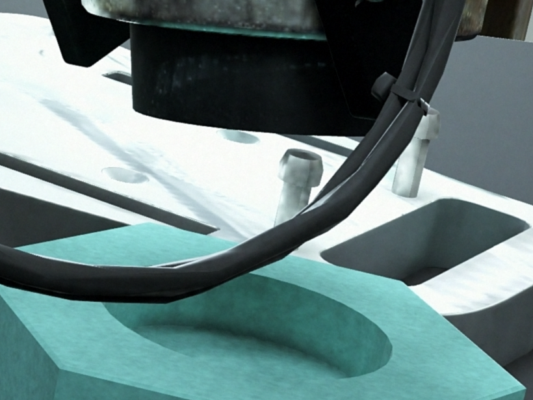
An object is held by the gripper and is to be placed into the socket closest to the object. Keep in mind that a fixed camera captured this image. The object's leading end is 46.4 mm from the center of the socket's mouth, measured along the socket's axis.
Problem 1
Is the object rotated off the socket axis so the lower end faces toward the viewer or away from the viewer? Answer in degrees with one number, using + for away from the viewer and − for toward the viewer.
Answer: -9
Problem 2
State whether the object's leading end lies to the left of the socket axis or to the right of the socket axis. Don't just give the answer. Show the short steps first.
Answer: Lower end at (274, 119), socket at (246, 319)
Gap along the axis ≈ 46.4 mm
Pushed straight in, it lands at (231, 316)
Its miss has a component of 14.6 px to the left
Scale that way ≈ 4.5 px/mm
Offset = 14.6 / 4.5 = 3.2 mm
=> Left
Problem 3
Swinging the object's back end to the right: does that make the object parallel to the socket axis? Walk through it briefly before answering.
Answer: Lower end at (274, 119)
20 mm back along its center line: (280, 27)
If it were straight, that would be at (293, 31)
The difference has a component of 13.4 px to the left
At about 4.64 px/mm, that's 13.4 / 4.64 = 2.9 mm
Its back end leans asin(2.9 / 20) = 8° that way, so its lower end points to the right
=> Yes
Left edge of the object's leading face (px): (131, 109)
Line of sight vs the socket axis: 71°
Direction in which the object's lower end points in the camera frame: [-0.06, 0.99, 0.15]
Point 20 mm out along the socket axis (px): (264, 235)
